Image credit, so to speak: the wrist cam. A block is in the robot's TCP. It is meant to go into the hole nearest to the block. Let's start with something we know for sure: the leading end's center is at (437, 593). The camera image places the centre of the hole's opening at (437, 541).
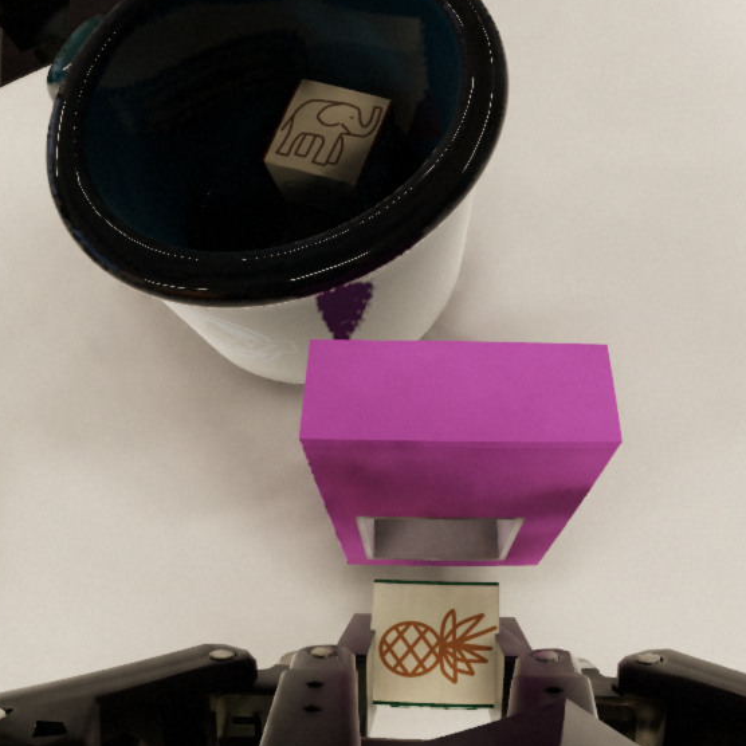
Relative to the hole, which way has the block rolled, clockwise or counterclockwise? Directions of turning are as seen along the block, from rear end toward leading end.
counterclockwise
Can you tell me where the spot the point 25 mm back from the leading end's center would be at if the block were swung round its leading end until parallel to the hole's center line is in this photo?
(436, 690)
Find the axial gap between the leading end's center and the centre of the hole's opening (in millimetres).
10 mm
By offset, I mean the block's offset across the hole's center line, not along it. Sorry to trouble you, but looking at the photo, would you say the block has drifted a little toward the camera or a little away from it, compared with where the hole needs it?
away
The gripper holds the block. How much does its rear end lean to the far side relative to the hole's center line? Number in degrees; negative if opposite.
0
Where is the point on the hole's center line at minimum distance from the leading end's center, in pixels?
(437, 583)
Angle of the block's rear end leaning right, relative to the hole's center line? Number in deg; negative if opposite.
-2
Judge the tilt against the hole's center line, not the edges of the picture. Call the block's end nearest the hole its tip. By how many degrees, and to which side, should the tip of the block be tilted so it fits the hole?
2° to the left
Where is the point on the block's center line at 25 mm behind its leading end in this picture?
(433, 690)
